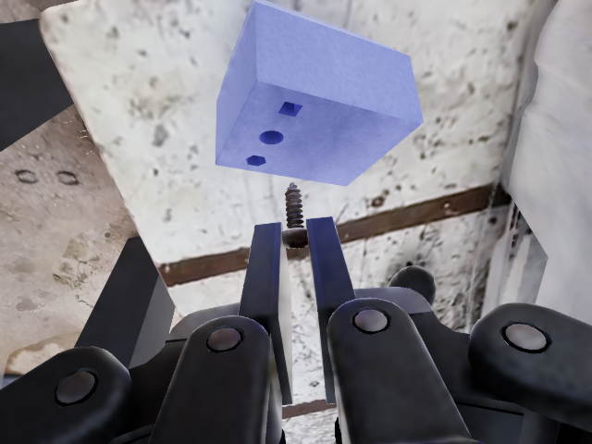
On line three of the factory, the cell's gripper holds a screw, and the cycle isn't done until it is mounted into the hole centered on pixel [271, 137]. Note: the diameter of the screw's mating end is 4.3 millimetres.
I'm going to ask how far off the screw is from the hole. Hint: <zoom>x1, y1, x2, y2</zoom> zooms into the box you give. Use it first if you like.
<zoom>170, 100, 360, 290</zoom>
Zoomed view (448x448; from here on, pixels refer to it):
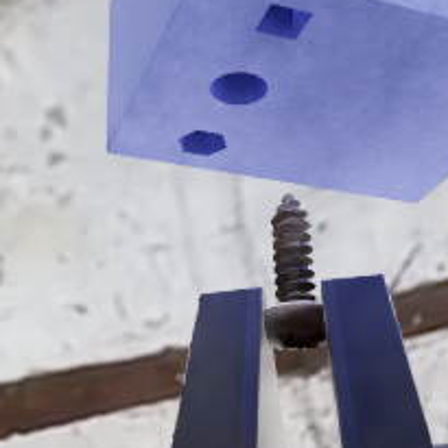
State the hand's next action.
Shift the screw 4.8 mm left and 1.6 mm towards the camera. Then guide it straight in.
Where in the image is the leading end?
[288, 196]
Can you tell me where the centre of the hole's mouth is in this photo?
[239, 89]
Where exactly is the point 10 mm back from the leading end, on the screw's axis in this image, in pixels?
[293, 280]
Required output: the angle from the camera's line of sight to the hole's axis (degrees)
56
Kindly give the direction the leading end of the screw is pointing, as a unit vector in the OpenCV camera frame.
[-0.06, -0.92, 0.38]
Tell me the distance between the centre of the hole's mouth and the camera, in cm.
10.5 cm
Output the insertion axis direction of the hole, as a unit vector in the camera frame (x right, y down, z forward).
[-0.06, -0.93, 0.37]
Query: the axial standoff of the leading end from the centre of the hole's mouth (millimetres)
12.9
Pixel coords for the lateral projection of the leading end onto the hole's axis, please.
[242, 191]
